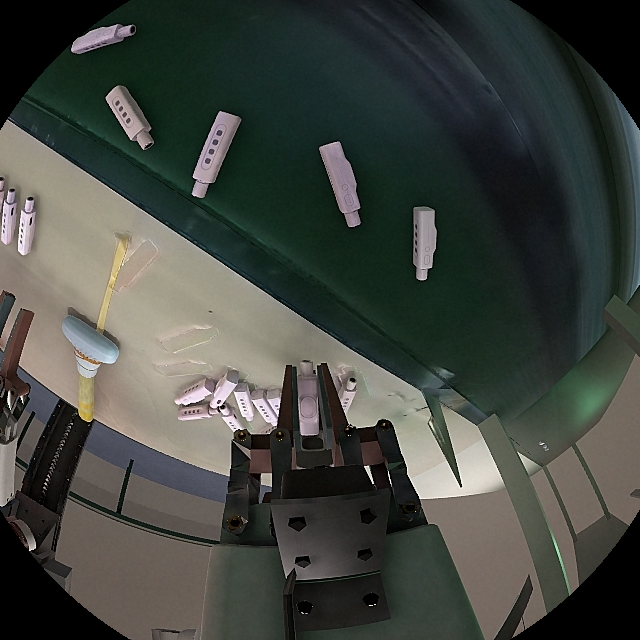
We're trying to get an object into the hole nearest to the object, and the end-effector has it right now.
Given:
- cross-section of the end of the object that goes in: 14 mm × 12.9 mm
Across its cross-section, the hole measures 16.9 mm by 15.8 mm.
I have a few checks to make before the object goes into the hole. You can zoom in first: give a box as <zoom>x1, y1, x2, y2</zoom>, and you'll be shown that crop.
<zoom>260, 370, 360, 470</zoom>
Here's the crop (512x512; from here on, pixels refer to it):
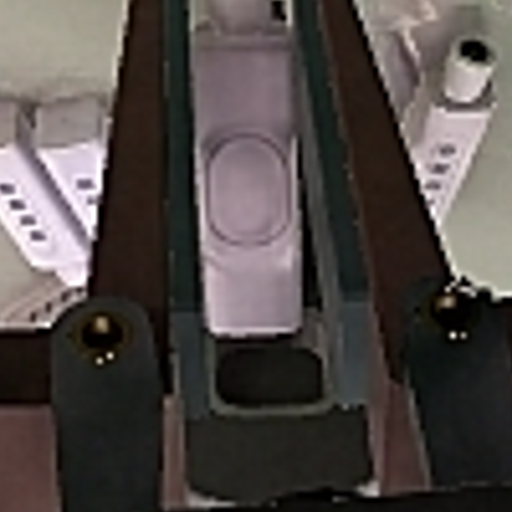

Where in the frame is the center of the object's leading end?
(254, 315)

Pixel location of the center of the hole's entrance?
(271, 361)

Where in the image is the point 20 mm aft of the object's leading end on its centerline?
(248, 198)

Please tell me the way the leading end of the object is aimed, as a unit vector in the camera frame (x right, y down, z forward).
[0.03, 0.99, 0.12]

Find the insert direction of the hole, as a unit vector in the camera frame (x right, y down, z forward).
[-0.02, 0.81, 0.59]

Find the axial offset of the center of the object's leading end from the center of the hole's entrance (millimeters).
4.7

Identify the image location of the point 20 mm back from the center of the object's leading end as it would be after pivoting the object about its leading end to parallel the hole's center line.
(253, 245)

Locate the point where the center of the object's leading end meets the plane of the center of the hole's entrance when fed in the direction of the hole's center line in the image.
(255, 330)

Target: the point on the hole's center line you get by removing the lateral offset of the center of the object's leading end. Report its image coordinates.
(271, 347)

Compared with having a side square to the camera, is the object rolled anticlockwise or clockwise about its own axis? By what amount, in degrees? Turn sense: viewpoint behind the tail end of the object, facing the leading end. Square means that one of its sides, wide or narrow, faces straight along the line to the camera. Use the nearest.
1° clockwise

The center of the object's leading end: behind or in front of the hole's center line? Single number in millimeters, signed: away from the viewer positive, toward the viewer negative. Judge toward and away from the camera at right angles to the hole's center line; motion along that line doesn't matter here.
5.6

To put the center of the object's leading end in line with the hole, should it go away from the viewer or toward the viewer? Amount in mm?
5.6 mm toward

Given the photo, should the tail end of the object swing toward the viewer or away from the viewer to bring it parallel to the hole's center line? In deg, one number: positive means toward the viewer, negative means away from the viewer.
29

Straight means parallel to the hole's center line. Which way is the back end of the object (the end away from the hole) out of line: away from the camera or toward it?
Away from the camera

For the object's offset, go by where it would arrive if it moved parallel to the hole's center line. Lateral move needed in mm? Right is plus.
2.3 mm

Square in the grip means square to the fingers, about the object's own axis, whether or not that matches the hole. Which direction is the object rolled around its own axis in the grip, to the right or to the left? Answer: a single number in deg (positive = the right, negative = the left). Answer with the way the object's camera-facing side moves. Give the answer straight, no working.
-3

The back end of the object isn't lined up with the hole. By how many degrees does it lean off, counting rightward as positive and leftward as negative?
-2°

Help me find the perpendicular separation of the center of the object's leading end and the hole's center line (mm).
6.0

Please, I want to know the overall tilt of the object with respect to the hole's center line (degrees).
29
